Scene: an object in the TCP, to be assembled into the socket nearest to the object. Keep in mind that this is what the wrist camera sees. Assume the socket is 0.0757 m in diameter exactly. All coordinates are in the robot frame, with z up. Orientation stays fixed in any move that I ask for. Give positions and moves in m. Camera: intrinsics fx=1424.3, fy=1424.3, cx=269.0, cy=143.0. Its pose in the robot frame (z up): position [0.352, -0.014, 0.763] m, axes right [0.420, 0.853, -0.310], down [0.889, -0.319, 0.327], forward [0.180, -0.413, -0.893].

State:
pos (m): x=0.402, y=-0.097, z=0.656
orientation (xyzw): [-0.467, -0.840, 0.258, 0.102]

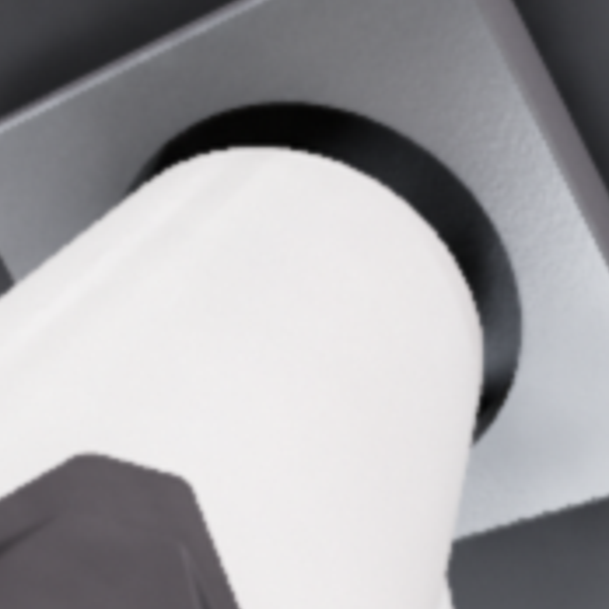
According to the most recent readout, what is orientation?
[-0.467, -0.840, 0.258, 0.102]

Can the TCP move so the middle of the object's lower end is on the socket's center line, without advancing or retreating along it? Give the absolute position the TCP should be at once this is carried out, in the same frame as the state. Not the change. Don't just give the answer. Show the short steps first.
Now at x=0.402, y=-0.097, z=0.656
Move by x=-0.001, y=0.003, z=0.000
x: 0.402 - 0.001 = 0.401
y: -0.097 + 0.003 = -0.094
z: 0.656 + 0.000 = 0.656
So: x=0.401, y=-0.094, z=0.656

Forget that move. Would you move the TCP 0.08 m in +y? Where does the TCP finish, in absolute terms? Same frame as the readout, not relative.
x=0.402, y=-0.017, z=0.656
